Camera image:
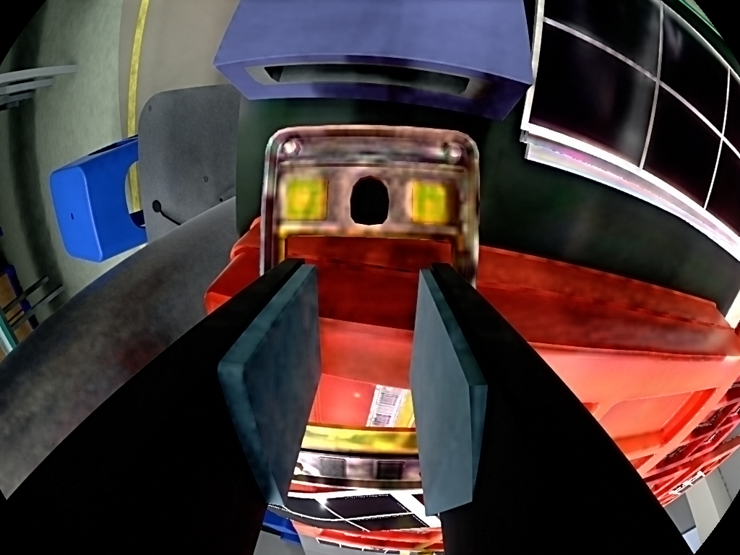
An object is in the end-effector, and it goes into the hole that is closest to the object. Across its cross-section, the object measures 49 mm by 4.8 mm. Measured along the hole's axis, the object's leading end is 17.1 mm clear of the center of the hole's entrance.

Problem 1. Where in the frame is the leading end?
[372, 128]
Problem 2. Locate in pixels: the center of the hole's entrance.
[363, 74]
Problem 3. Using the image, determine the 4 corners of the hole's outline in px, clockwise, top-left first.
[263, 67], [470, 78], [463, 95], [274, 82]
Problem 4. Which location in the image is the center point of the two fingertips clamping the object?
[365, 325]
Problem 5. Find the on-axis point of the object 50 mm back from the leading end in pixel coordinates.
[364, 344]
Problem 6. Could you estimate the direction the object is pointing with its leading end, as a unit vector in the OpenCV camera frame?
[0.03, -0.99, -0.10]
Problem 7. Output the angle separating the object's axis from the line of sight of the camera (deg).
66.6 degrees
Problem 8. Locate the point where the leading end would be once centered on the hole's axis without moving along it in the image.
[353, 130]
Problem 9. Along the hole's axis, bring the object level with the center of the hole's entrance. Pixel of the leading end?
[381, 70]
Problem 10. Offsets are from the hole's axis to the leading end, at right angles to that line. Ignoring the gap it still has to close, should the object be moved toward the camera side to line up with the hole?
No
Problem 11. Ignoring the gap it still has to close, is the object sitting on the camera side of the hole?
Yes
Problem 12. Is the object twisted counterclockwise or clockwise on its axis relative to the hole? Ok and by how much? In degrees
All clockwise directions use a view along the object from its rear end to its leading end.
clockwise, 2.9 degrees
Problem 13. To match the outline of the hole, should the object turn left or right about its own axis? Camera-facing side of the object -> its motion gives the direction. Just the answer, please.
left
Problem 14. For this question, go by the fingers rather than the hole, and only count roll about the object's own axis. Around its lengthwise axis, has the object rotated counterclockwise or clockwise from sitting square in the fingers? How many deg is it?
counterclockwise, 0.4 degrees
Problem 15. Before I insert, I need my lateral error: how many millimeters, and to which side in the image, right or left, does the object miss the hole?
4.3 mm, right
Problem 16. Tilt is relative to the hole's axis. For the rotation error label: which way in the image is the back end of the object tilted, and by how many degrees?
Right, 6.0°
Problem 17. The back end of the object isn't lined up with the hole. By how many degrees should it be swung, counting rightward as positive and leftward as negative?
-6.0°
